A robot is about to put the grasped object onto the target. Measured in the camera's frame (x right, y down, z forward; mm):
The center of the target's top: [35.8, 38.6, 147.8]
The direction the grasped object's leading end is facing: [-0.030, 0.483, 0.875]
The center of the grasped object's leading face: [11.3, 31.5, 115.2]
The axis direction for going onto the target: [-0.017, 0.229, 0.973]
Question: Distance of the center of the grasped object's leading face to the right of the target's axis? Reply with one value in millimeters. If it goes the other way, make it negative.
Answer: -25.0
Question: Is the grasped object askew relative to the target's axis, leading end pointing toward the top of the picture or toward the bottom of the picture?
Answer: Down
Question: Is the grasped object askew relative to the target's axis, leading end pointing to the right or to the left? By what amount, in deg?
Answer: Left, 1°
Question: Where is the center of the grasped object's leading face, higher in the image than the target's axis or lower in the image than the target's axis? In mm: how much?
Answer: Lower, 0.6 mm
